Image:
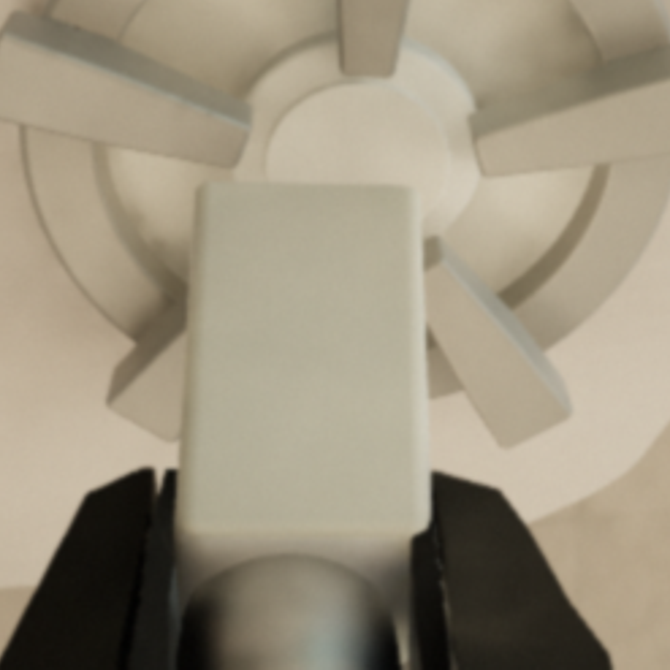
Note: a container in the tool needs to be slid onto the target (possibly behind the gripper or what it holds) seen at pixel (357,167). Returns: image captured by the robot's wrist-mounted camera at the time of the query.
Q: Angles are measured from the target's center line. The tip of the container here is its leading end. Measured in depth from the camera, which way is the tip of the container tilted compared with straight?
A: Toward the camera
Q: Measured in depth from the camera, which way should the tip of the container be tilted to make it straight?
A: Away from the camera
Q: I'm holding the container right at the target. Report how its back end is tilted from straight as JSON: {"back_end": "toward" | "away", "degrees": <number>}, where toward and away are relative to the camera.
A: {"back_end": "away", "degrees": 10}
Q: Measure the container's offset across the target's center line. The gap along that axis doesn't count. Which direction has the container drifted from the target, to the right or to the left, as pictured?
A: It has drifted to the left.
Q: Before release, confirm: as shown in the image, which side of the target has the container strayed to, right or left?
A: Left
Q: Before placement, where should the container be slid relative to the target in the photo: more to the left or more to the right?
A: It should be slid more to the right.
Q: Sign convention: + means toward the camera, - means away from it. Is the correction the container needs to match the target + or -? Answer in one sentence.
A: The correction is -.
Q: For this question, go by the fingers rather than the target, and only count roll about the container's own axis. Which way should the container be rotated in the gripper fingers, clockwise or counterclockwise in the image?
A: Counterclockwise
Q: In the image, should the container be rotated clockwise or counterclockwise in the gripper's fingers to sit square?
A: counterclockwise
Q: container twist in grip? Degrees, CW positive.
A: +4°
